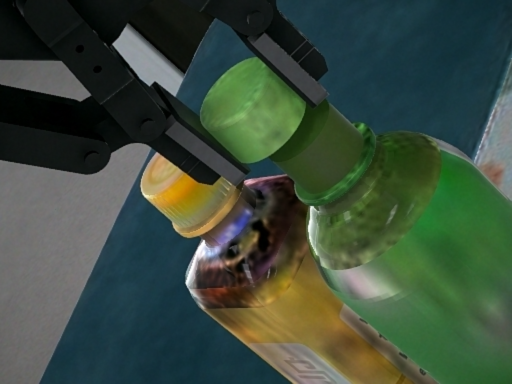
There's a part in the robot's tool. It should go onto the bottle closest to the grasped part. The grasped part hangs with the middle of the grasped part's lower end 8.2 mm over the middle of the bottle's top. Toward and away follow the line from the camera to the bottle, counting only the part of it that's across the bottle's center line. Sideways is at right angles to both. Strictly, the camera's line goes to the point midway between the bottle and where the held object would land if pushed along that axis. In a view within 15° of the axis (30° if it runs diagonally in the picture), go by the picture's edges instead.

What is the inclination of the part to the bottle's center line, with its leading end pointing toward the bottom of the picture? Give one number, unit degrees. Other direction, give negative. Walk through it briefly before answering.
Leading end at (269, 126)
10 mm back along its center line: (249, 107)
If it were straight, that would be at (248, 107)
The difference has a component of 0.9 px toward the top of the picture
At about 3.21 px/mm, that's 0.9 / 3.21 = 0.3 mm
Its rear end leans asin(0.3 / 10) = 2° that way, so its leading end points toward the bottom of the picture
Final answer: 2
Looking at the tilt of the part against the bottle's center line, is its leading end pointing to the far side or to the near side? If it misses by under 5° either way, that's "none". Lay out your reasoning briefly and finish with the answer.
If it were straight, the part would be seen about 63° from end-on
It's seen about 61° from end-on
Its rear end leans 63 - 61 = 2° to the near side, so its leading end points to the far side
Final answer: none
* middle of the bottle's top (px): (297, 129)
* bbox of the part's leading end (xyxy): [233, 90, 306, 163]
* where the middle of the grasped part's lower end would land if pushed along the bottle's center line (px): (286, 142)
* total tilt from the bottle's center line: 2°
